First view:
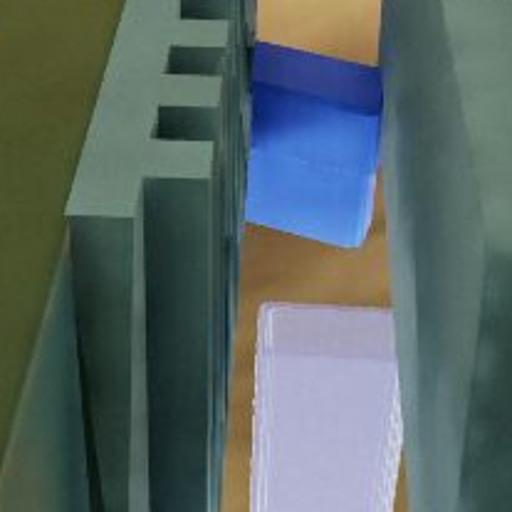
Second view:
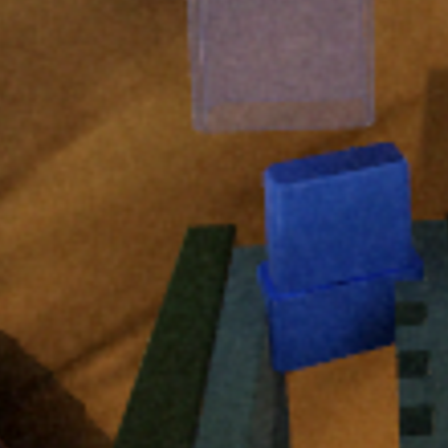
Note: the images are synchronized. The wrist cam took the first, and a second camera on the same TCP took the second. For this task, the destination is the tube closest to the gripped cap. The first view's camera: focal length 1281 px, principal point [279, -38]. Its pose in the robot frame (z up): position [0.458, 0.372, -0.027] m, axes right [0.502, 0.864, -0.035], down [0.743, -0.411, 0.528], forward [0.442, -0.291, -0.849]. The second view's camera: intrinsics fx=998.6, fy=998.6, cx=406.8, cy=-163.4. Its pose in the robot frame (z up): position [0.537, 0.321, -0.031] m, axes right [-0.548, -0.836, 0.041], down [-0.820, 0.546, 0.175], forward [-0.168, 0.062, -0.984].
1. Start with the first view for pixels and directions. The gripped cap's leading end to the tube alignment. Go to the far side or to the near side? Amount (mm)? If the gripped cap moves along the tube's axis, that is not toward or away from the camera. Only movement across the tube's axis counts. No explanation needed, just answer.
5 mm to the near side

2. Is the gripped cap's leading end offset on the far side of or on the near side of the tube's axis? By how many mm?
5 mm to the far side

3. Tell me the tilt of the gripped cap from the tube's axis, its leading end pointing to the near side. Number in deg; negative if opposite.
0

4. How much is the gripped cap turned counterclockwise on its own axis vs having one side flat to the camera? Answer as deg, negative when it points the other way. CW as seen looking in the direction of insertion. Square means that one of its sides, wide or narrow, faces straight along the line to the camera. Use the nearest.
-17

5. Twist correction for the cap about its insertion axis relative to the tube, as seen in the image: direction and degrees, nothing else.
counterclockwise 17°

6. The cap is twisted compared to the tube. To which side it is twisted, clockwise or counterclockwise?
Clockwise

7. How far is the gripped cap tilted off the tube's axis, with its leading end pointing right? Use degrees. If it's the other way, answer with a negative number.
1

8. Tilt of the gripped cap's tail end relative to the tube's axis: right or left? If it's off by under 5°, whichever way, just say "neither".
neither

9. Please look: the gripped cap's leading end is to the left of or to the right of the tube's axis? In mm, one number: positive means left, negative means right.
3

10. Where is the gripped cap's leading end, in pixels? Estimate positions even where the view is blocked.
[301, 219]

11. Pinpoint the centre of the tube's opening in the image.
[335, 331]

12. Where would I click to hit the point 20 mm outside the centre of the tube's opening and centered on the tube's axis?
[354, 102]

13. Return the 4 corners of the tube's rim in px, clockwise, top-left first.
[267, 306], [403, 313], [406, 356], [264, 349]

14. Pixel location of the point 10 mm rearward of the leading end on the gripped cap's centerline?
[306, 105]

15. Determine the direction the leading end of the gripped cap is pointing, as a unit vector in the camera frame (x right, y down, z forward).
[-0.03, 0.84, 0.54]

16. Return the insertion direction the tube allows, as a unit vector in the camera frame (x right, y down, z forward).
[-0.03, 0.84, 0.54]

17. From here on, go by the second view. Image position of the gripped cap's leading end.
[336, 162]

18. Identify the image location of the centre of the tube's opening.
[287, 113]

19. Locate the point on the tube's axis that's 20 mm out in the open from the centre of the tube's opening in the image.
[298, 410]

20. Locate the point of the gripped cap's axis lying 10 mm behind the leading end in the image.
[342, 300]

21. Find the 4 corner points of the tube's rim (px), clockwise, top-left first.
[212, 102], [366, 97], [366, 123], [202, 129]

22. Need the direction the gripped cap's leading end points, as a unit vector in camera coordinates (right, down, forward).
[-0.03, -0.99, -0.17]

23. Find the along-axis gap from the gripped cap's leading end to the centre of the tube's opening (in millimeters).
6

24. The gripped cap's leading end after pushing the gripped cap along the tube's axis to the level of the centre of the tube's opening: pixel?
[333, 80]

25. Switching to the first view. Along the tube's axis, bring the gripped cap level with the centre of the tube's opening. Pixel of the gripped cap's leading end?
[298, 277]
